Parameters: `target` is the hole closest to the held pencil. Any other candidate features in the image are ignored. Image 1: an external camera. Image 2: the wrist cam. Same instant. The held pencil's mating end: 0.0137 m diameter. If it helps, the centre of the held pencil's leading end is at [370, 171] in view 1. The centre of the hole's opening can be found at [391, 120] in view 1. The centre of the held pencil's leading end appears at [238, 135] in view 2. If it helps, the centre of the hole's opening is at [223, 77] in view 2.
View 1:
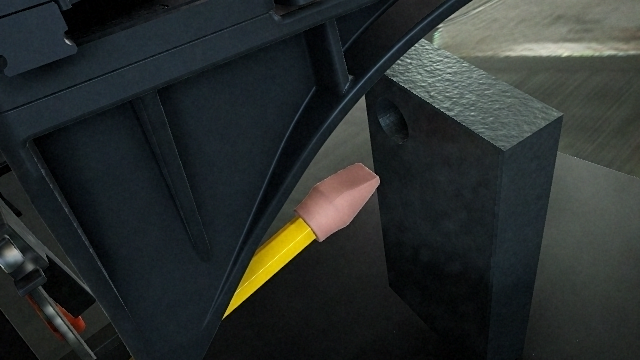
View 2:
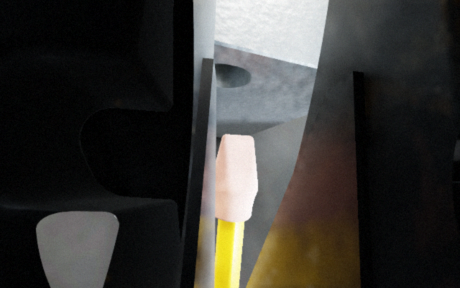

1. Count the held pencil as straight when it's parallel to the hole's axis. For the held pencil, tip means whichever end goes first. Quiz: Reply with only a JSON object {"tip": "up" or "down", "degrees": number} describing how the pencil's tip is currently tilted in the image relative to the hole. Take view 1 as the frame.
{"tip": "up", "degrees": 10}
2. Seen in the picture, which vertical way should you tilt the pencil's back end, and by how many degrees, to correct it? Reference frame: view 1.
Up, 10°
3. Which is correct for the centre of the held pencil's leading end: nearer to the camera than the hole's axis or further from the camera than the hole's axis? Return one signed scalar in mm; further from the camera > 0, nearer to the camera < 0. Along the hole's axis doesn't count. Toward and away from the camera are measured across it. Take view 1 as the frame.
-1
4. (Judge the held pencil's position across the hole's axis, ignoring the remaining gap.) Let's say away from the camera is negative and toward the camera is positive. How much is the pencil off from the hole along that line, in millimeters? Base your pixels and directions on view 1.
+1 mm
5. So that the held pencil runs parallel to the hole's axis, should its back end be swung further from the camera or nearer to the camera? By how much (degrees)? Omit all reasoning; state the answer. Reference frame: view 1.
nearer, 7 degrees
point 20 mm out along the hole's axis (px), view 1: [333, 153]
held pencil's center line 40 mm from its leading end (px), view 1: [257, 268]
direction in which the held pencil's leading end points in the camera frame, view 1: [0.75, -0.64, 0.19]
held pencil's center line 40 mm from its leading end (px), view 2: [227, 269]
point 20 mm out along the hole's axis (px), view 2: [218, 154]
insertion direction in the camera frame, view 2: [0.06, -0.99, 0.13]
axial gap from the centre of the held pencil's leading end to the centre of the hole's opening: 14 mm
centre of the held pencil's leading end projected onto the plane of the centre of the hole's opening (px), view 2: [240, 89]
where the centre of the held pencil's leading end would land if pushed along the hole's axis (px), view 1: [409, 148]
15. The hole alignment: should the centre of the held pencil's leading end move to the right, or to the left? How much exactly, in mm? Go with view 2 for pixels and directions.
left, 5 mm
